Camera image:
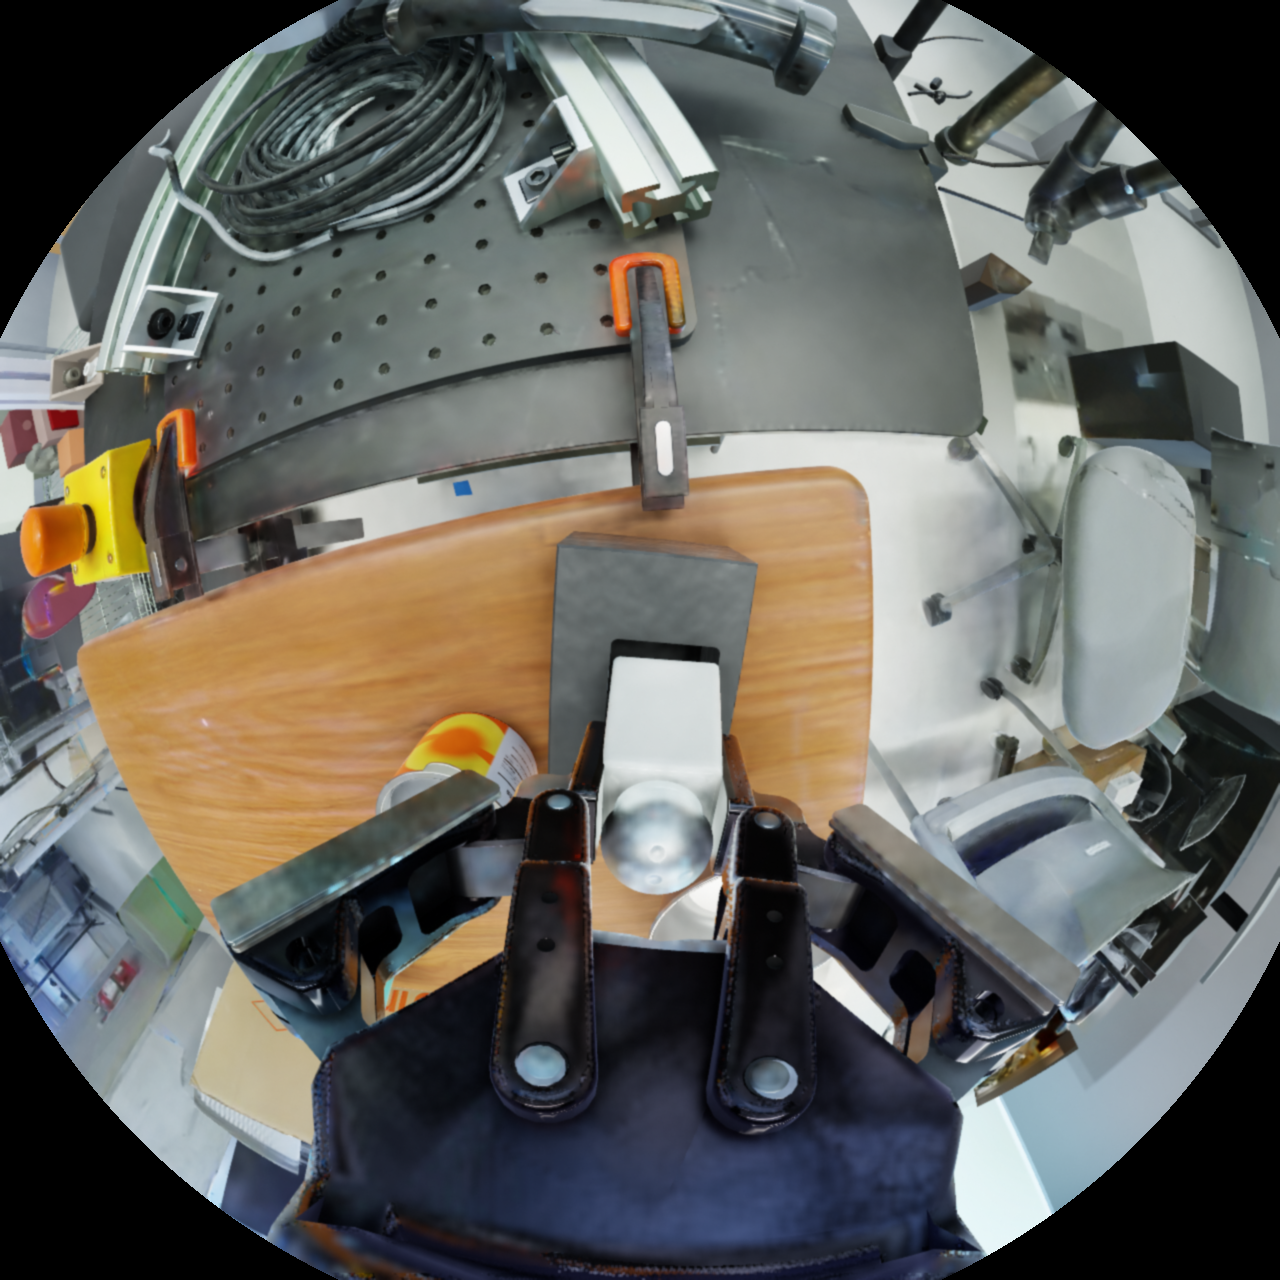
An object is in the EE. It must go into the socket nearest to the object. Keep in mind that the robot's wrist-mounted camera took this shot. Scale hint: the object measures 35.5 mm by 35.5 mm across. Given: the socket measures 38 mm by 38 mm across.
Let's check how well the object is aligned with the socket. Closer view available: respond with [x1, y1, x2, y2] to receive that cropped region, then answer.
[490, 570, 880, 960]
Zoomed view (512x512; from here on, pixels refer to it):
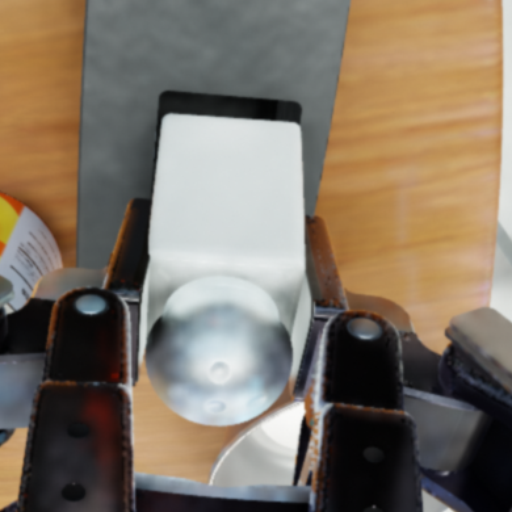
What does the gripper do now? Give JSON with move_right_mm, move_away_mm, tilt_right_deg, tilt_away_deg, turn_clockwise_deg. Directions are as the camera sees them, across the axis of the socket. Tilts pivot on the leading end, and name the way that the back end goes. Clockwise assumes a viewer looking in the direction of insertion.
{"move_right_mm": -0.2, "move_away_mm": -2.6, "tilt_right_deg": 6, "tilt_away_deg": -3, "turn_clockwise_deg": 3}
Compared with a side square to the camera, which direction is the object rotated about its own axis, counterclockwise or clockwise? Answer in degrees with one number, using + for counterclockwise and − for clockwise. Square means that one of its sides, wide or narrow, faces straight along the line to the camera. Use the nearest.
-2
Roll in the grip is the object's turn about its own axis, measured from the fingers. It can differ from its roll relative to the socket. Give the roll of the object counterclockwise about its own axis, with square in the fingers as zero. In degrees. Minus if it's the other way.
2
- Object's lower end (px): [227, 177]
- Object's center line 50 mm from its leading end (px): [221, 297]
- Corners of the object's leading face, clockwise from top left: [162, 111], [301, 121], [285, 236], [158, 227]
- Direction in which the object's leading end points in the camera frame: [0.06, -0.36, 0.93]
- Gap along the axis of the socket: 3.8 mm
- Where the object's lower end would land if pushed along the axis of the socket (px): [226, 171]
